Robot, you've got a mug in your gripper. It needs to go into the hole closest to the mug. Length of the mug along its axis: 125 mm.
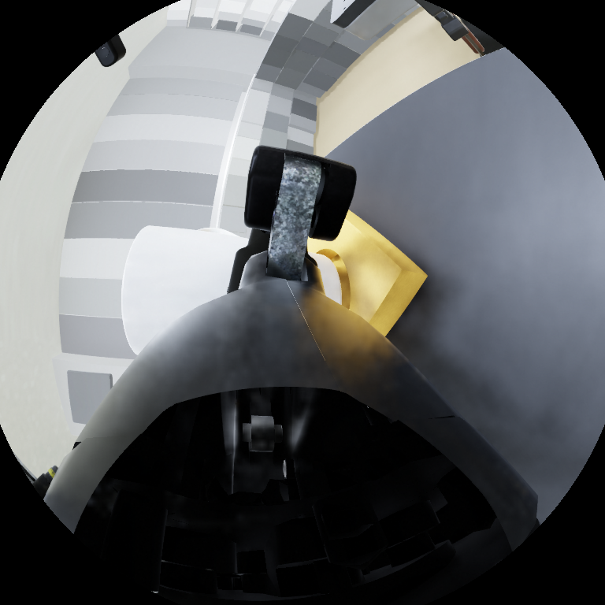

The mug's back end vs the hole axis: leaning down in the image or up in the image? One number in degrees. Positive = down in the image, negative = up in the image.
0
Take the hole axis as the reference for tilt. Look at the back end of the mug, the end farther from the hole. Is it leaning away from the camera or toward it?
Away
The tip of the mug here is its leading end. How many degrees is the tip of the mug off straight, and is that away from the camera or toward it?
3°, toward the camera
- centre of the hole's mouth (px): (320, 297)
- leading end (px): (318, 301)
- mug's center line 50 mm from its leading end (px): (252, 297)
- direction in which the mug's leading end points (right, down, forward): [0.92, 0.05, 0.38]
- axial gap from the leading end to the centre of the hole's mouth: 2.3 mm
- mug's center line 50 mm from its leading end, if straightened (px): (253, 298)
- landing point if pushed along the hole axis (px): (320, 301)
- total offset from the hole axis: 3.5 mm
